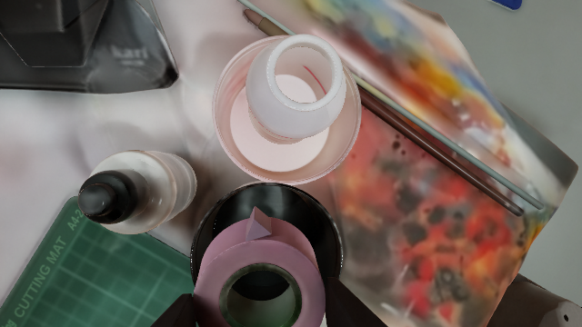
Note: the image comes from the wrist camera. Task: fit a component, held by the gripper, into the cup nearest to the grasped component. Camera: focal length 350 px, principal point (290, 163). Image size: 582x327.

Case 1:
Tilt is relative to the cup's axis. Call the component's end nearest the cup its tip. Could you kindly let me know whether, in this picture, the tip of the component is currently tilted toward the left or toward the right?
The tip is tilted toward the right.

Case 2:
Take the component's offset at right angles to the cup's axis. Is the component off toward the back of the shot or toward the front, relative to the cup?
Toward the front

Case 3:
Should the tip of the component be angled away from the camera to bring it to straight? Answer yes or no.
yes

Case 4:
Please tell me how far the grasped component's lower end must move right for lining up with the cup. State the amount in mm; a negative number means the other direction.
3.6

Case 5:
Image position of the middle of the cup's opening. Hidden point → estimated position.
(268, 258)

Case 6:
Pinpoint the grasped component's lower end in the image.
(260, 271)

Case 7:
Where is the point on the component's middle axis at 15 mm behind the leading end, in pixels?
(260, 295)

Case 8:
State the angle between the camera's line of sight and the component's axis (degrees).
29°

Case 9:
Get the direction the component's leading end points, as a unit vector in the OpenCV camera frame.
[-0.09, -0.20, 0.98]

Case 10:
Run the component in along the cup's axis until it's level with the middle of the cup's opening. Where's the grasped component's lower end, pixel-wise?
(259, 255)

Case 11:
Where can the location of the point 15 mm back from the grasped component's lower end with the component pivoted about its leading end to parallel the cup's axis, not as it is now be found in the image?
(260, 286)
